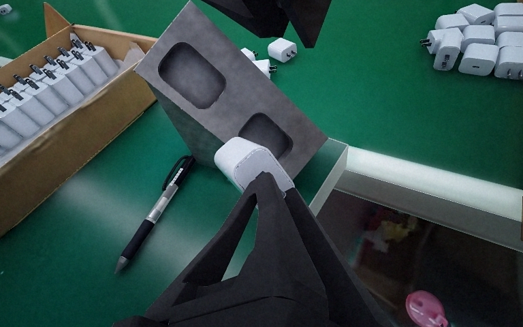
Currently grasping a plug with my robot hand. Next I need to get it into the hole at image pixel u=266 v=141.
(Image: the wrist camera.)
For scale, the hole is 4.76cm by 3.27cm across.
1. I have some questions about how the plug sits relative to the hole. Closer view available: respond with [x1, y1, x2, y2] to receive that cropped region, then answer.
[100, 50, 320, 270]
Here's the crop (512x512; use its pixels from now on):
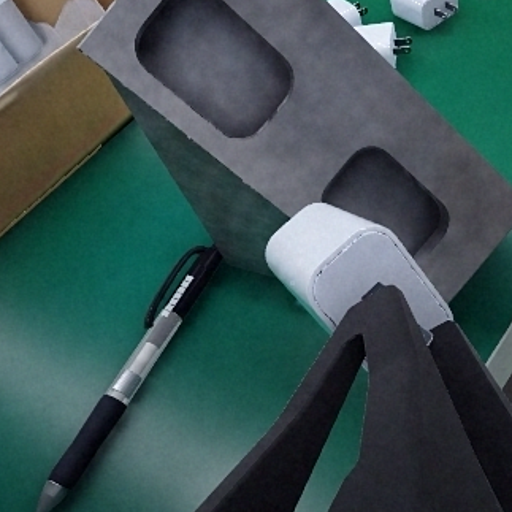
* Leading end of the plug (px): [329, 270]
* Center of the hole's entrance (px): [387, 212]
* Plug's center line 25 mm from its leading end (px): [359, 291]
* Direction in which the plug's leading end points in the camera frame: [-0.40, -0.22, 0.89]
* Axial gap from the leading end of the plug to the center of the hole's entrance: 31.1 mm
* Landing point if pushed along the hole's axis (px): [313, 247]
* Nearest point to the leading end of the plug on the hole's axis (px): [413, 228]
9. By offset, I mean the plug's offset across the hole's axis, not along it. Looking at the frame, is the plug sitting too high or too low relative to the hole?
Too low
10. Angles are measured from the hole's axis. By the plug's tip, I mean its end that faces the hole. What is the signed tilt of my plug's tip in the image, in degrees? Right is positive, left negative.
-9°
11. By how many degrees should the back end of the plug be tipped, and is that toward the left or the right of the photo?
9°, toward the left.
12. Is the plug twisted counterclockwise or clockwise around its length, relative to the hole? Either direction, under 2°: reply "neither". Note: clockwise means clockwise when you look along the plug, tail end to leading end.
Clockwise
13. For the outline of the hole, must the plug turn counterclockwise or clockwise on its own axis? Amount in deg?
Counterclockwise, 11°
